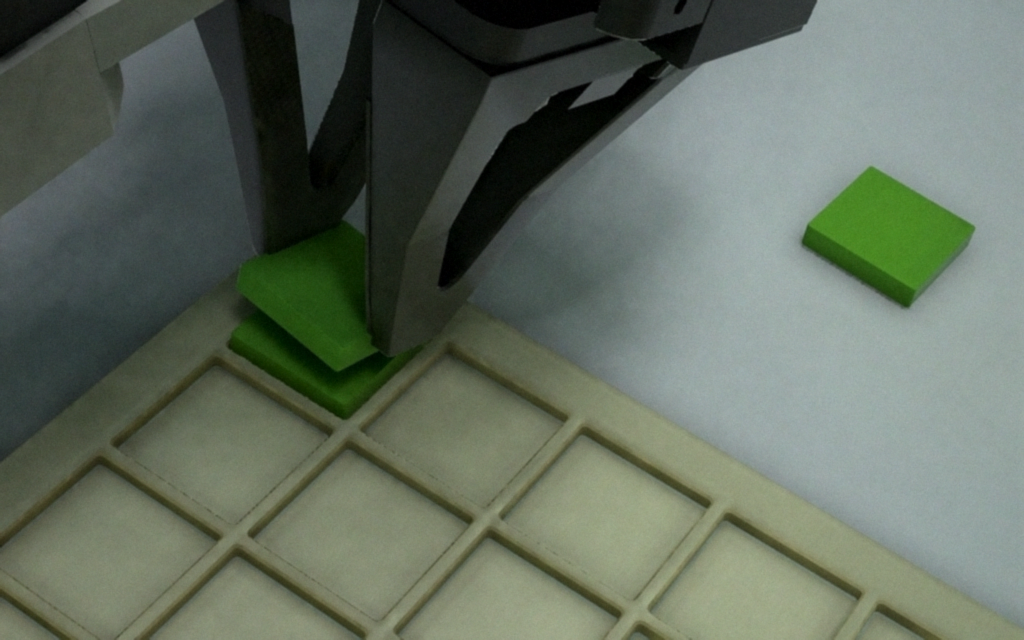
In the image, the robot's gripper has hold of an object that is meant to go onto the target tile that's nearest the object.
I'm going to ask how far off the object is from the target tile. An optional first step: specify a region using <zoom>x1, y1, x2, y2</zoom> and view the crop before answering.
<zoom>140, 160, 480, 500</zoom>
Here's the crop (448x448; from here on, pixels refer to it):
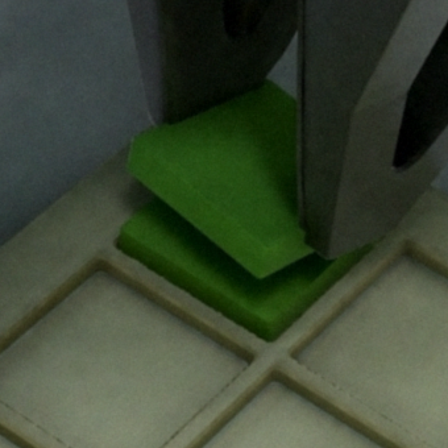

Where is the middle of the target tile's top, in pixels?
[253, 220]

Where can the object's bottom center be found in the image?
[259, 190]

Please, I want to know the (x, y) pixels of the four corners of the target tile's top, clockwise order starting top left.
[116, 227], [237, 124], [386, 213], [269, 324]

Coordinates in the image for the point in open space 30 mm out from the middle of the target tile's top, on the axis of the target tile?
[266, 56]

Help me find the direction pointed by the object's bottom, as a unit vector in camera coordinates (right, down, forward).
[-0.26, 0.75, 0.61]

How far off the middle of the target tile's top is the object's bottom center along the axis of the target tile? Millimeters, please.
6.4 mm

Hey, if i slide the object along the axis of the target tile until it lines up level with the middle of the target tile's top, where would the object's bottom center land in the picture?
[257, 223]

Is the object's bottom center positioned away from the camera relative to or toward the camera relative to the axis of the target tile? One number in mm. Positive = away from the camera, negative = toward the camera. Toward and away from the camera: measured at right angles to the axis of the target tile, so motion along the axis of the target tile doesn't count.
-0.5

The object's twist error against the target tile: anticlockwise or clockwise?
The twist error is clockwise.

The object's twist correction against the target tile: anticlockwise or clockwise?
The twist correction is anticlockwise.

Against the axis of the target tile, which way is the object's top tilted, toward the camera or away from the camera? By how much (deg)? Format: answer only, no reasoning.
away, 8°

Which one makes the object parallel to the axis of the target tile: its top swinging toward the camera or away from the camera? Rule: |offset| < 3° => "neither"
toward

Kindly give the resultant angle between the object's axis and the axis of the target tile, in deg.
11°
